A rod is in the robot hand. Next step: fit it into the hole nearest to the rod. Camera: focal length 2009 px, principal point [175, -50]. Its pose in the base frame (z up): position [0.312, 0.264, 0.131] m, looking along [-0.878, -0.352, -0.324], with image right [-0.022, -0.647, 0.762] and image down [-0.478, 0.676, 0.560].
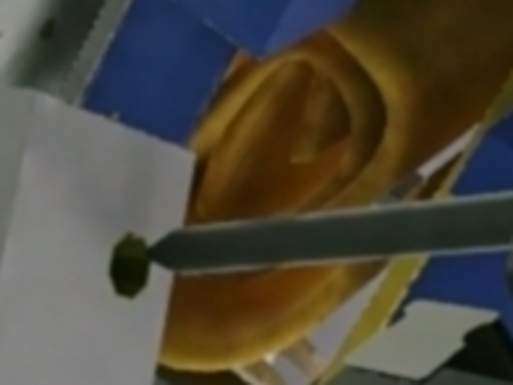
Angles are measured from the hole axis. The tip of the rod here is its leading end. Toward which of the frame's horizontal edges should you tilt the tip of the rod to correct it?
Toward the top edge
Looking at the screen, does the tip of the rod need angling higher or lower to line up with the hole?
Higher
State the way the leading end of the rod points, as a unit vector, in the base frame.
[-0.77, 0.21, -0.60]
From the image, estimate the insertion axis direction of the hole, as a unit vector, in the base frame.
[-0.54, 0.28, -0.79]
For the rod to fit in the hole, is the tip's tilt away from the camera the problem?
Yes
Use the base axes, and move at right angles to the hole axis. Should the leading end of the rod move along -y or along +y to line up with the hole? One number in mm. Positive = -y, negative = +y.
-1.5
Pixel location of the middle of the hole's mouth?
[130, 266]
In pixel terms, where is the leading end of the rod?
[150, 253]
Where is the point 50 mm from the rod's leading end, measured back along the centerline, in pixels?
[382, 232]
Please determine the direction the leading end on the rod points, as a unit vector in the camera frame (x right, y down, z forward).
[-0.58, 0.17, 0.79]
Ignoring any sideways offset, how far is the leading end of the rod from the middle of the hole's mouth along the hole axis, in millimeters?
3.7 mm
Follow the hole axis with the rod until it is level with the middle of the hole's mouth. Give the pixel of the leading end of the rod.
[130, 251]
